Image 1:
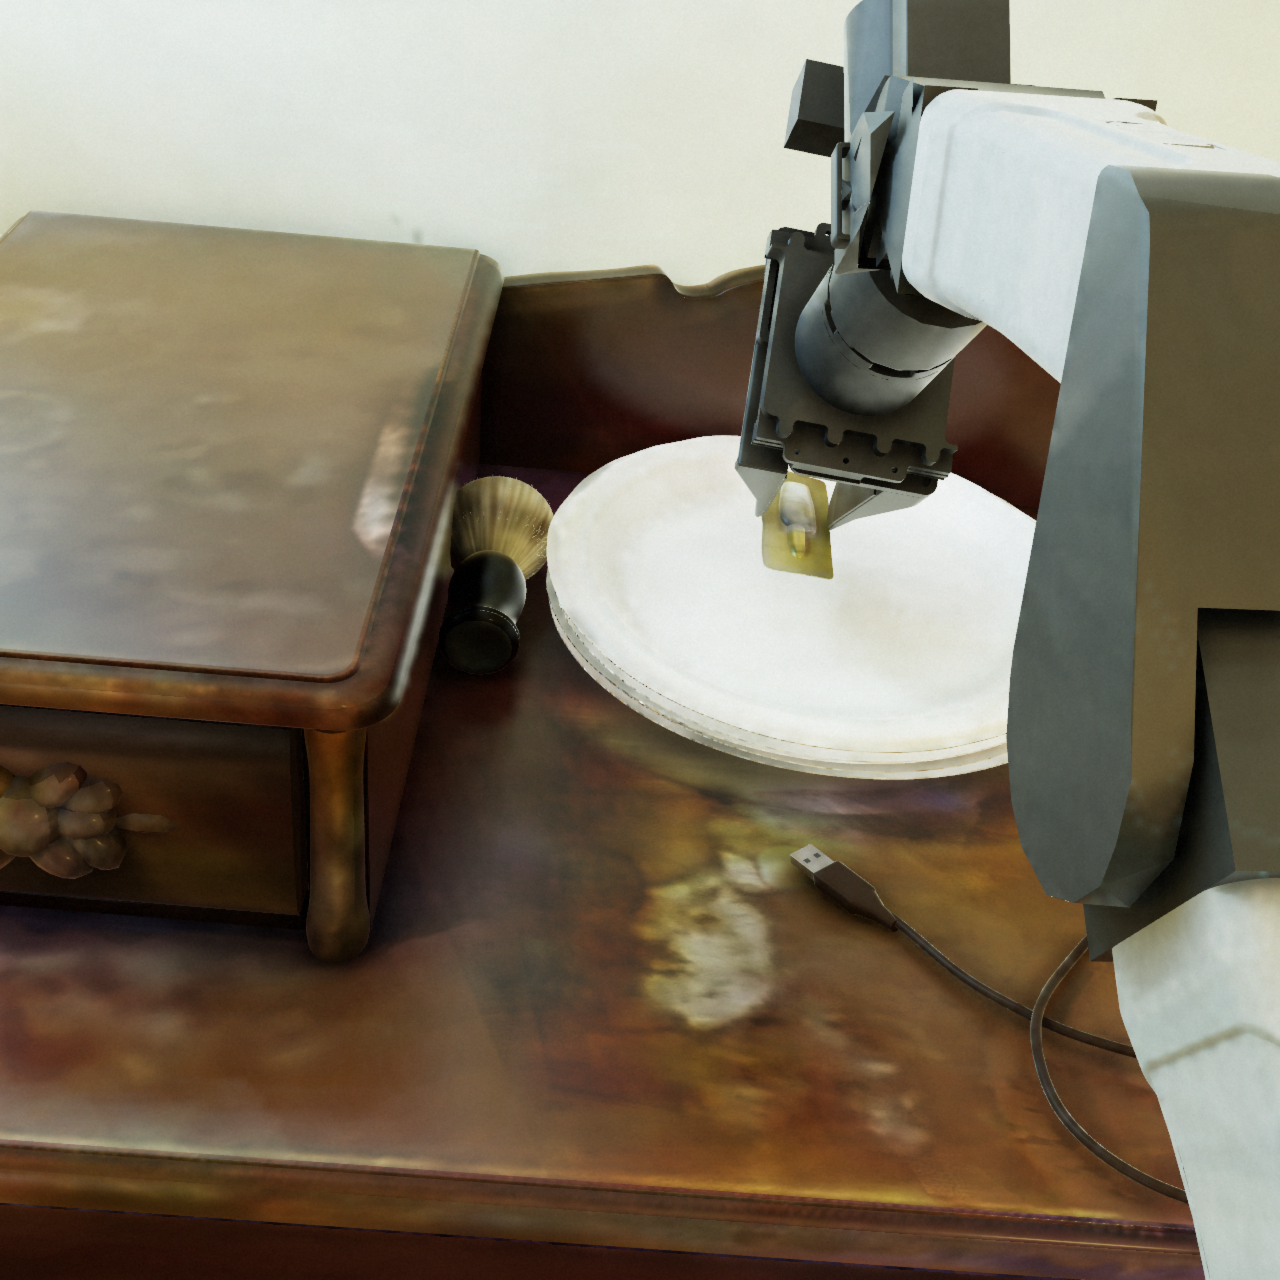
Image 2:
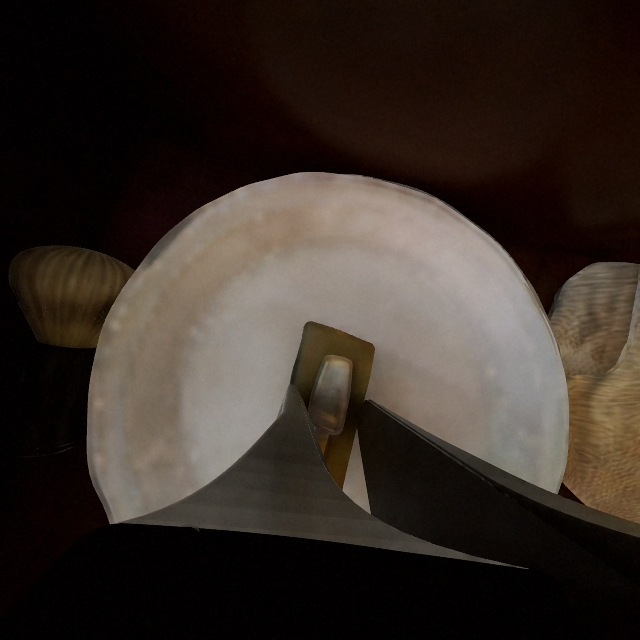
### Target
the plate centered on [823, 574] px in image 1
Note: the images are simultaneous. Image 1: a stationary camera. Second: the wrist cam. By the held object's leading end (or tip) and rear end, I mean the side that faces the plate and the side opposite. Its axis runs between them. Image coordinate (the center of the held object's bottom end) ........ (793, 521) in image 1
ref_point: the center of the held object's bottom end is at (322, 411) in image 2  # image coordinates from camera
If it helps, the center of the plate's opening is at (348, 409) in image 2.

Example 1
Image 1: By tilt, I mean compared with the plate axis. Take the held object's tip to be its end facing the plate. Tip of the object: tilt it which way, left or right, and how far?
8° to the right
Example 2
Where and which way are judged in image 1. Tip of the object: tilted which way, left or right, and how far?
8° to the left
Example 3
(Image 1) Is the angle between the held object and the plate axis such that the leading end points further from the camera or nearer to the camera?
further
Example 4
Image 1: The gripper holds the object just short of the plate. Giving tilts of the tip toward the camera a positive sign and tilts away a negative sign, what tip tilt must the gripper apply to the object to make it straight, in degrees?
+7°
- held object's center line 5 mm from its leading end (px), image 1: (796, 513)
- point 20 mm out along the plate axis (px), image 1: (830, 537)
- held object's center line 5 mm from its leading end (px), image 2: (325, 416)
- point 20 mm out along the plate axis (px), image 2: (357, 418)
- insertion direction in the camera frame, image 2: [-0.10, 0.11, 0.99]
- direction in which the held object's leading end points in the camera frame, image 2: [-0.18, -0.06, 0.98]
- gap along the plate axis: 26 mm
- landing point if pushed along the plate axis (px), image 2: (317, 400)
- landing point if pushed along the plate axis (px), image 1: (785, 569)
